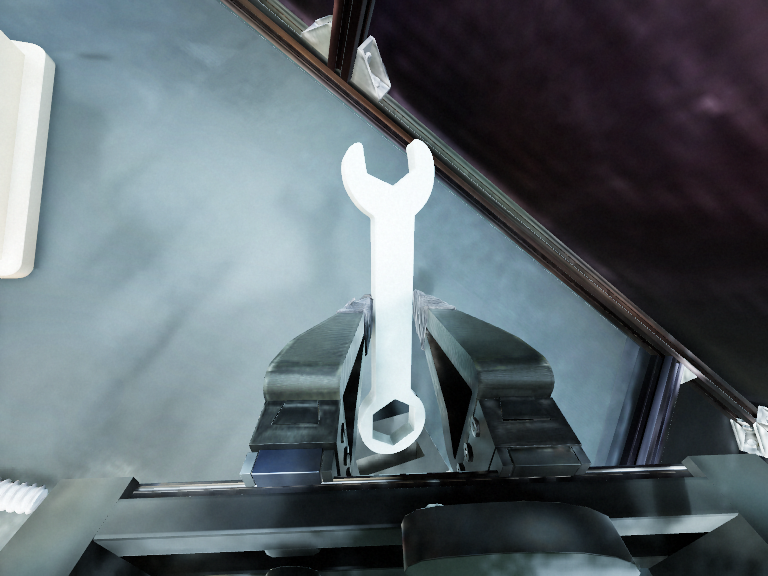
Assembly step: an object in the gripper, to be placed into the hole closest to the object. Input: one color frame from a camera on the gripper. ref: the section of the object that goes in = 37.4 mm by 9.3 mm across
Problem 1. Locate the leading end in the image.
(391, 447)

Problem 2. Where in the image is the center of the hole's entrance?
(390, 458)

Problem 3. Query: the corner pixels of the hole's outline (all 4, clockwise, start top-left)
(355, 460), (417, 441), (425, 456), (360, 477)

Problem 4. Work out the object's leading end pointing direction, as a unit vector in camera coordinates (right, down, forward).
[0.00, 0.99, 0.17]

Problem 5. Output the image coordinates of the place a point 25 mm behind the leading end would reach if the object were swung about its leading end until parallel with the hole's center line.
(391, 413)

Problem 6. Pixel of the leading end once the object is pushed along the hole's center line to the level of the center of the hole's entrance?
(391, 458)

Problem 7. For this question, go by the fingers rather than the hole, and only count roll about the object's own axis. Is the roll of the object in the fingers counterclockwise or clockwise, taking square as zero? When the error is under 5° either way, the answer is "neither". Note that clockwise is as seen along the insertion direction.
counterclockwise

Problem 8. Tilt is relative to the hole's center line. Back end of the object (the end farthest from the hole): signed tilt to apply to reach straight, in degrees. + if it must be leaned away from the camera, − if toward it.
-11°

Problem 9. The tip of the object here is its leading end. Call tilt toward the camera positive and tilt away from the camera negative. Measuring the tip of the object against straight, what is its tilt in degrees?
+11°

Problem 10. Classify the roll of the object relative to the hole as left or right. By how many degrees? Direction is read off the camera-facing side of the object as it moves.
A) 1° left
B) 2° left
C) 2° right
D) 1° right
B

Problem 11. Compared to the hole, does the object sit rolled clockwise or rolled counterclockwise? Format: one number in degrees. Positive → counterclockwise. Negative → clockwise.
-2
